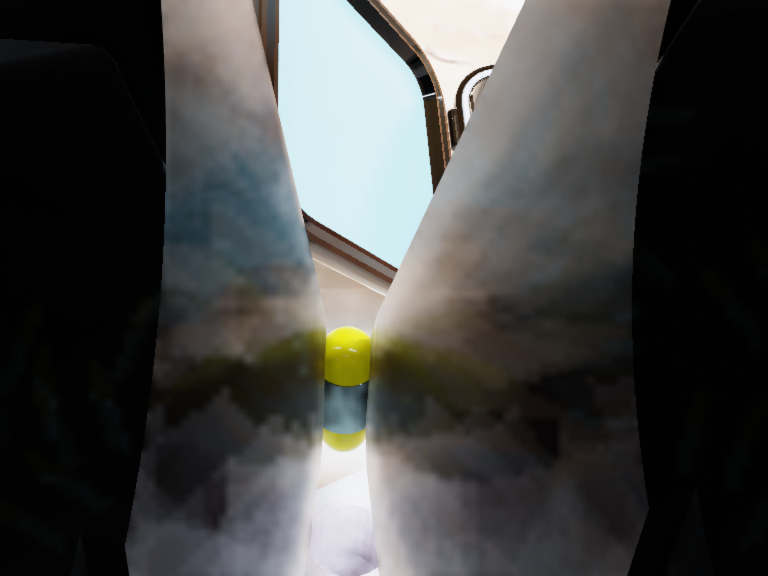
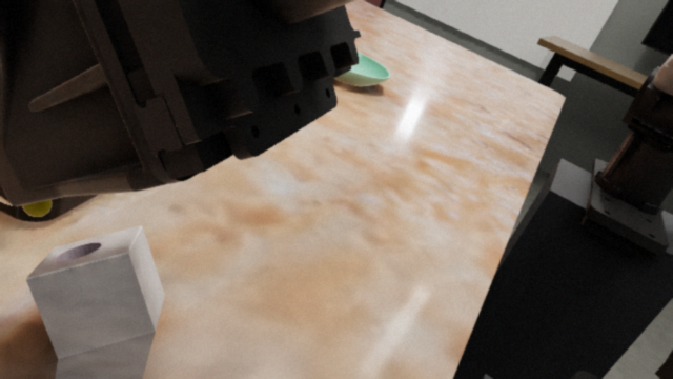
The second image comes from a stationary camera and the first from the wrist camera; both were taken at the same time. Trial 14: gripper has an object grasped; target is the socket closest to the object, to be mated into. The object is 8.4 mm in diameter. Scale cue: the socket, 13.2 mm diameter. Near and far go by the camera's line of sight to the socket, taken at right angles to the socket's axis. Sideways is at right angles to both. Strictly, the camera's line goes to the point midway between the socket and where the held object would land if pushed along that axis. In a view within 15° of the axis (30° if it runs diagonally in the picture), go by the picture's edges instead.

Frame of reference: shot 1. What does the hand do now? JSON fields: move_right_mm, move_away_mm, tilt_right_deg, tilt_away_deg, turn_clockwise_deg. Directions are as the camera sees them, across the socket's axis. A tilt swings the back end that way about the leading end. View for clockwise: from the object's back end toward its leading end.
{"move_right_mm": 2.3, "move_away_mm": -7.2, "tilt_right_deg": 1, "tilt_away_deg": 0, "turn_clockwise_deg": 0}

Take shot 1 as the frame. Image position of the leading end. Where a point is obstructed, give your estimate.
(342,444)

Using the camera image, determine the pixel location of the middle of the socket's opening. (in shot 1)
(348,538)

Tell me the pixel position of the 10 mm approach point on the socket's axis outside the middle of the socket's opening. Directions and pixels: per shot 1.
(353,496)

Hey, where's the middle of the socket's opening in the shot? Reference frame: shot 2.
(78,251)

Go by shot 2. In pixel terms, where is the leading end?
(42,215)

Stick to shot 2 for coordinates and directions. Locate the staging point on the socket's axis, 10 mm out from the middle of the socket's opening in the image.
(67,221)

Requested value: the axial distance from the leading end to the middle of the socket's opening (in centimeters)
1.3 cm

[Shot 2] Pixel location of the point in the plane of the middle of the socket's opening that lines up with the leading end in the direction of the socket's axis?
(57,255)

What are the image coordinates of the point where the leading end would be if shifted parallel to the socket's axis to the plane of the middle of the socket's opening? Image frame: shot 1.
(338,500)

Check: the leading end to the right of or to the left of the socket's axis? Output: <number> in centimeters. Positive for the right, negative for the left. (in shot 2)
-0.6

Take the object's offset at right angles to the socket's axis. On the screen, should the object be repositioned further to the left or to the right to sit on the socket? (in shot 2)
It should be repositioned further to the right.
